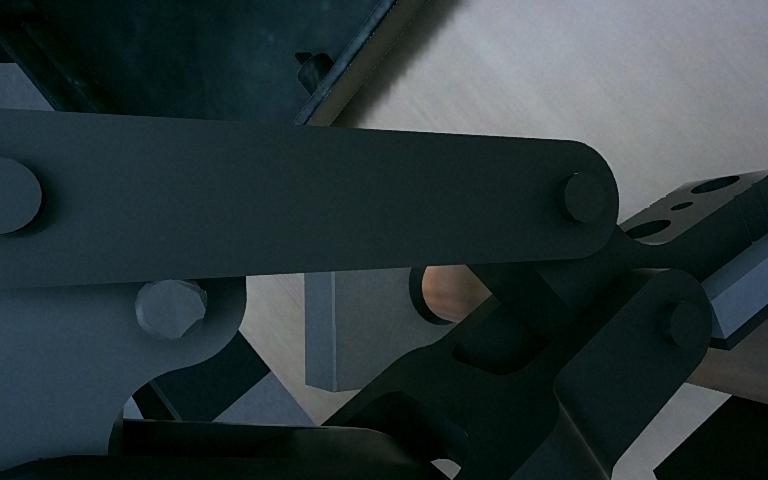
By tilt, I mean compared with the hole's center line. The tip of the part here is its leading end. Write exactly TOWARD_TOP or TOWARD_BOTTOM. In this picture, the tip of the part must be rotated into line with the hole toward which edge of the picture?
TOWARD_BOTTOM

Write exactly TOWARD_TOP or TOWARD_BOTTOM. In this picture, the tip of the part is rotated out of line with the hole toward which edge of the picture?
TOWARD_TOP

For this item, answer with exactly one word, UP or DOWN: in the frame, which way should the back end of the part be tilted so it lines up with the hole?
UP

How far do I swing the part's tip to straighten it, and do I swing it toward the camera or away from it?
12°, toward the camera

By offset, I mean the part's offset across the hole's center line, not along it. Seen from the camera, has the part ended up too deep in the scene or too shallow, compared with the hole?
Too deep
